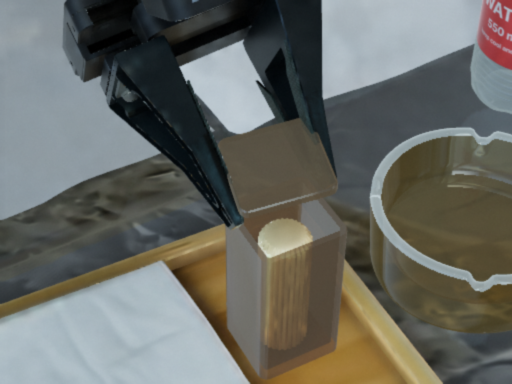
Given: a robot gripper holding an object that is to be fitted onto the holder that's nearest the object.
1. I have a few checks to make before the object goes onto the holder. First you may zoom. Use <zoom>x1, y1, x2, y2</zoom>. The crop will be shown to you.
<zoom>150, 60, 410, 320</zoom>
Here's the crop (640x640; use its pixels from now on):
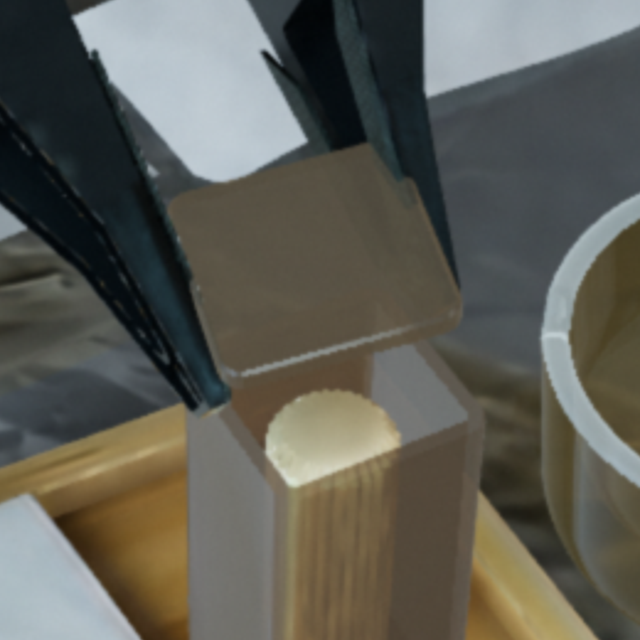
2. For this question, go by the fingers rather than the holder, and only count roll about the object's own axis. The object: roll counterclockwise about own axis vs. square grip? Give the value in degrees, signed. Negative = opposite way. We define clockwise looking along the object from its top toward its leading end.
-12
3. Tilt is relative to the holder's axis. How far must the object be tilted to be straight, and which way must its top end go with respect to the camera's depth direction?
9 degrees, top end away from the camera
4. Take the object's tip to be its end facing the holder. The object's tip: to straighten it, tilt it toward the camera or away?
Toward, by 9°.
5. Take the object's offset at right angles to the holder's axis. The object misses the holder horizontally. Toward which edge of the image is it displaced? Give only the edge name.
left
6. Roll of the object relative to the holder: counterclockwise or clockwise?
clockwise
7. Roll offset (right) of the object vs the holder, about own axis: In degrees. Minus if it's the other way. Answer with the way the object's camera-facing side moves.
-12
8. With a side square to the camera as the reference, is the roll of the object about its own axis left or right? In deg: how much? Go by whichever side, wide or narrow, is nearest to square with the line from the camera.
right, 12 degrees
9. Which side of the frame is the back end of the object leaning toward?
Left
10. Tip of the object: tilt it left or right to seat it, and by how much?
Left by 5°
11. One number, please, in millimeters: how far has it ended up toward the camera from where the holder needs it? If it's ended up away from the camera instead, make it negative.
+1.9 mm
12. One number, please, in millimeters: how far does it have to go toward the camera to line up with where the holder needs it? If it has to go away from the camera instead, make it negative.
-1.9 mm
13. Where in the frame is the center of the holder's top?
(333, 388)
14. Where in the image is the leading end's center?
(312, 267)
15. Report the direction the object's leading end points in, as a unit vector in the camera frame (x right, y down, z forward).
[0.08, 0.60, 0.79]
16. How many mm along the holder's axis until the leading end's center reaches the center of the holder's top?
28.9 mm
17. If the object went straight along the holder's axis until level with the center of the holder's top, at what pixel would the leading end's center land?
(309, 396)
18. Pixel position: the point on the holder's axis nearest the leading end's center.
(338, 260)
